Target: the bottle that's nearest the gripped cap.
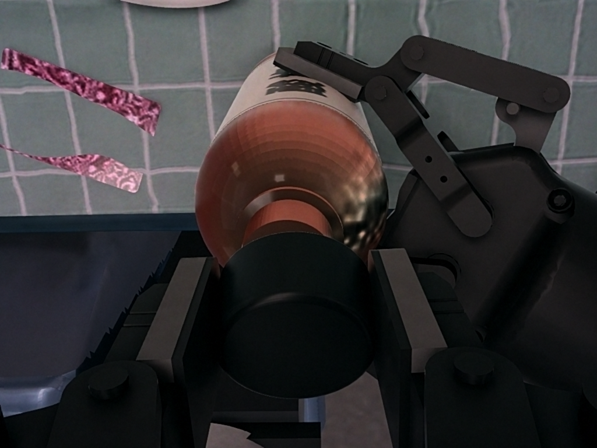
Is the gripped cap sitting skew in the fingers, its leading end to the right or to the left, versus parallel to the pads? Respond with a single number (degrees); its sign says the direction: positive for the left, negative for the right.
-1
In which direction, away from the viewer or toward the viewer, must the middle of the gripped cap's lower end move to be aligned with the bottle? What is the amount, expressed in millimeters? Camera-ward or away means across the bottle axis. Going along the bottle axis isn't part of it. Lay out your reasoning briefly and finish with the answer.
Leading end at (295, 289), bottle at (287, 264)
Gap along the axis ≈ 32.9 mm
Pushed straight on, it lands at (298, 223)
Its miss has a component of 40.9 px toward the viewer
Scale that way ≈ 3.52 px/mm
Offset = 40.9 / 3.52 = 11.6 mm
Final answer: 11.6 mm away
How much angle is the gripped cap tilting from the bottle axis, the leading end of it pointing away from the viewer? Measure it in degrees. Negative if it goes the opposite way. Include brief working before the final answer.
If it were straight, the gripped cap would be seen about 30° from end-on
It's seen about 45° from end-on
Its tail end leans 45 - 30 = 15° away from the viewer, so its leading end points toward the viewer
Final answer: -15
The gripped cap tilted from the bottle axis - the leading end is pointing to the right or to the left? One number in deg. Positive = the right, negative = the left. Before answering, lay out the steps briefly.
Leading end at (295, 289)
10 mm back along its center line: (295, 326)
If it were straight, that would be at (294, 315)
The difference has a component of 2.0 px to the right
At about 5.31 px/mm, that's 2.0 / 5.31 = 0.4 mm
Its tail end leans asin(0.4 / 10) = 2° that way, so its leading end points to the left
Final answer: -2
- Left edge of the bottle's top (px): (238, 261)
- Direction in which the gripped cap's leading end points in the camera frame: [-0.01, -0.62, 0.78]
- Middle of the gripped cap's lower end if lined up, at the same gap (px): (282, 336)
